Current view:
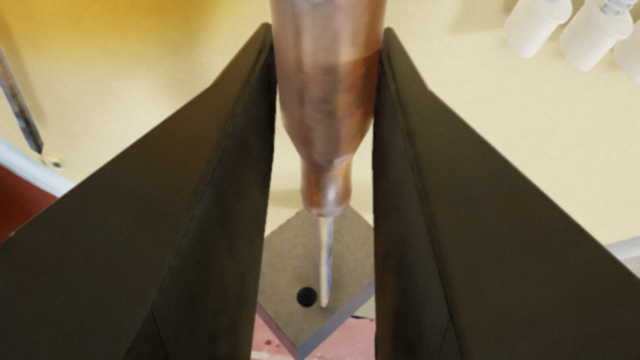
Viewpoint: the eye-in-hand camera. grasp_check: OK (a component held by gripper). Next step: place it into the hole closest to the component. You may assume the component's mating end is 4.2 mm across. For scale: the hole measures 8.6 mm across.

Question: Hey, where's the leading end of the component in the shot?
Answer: (324, 302)

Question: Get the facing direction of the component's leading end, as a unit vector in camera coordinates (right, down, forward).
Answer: [0.00, 0.60, 0.80]

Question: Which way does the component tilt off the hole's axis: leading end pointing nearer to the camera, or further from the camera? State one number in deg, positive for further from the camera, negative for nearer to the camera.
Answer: -3.4

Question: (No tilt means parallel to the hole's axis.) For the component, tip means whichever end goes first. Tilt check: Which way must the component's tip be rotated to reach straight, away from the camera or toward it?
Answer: The tip must be rotated 3.4° away from the camera.

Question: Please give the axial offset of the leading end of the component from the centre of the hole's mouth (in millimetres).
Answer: 1.5 mm

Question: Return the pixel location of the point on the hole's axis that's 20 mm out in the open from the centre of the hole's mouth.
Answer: (306, 278)

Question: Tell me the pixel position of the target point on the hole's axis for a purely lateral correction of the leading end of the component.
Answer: (306, 295)

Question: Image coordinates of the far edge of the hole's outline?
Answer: (306, 286)

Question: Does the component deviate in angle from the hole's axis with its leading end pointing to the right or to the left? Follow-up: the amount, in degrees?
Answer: right, 0.5°

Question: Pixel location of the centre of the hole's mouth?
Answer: (306, 296)

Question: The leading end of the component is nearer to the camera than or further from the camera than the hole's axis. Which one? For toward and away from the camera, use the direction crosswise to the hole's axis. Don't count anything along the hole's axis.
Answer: nearer

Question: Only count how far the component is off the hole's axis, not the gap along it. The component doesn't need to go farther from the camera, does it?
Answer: Yes, it does.

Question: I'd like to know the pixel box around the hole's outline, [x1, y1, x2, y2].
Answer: [296, 286, 317, 306]
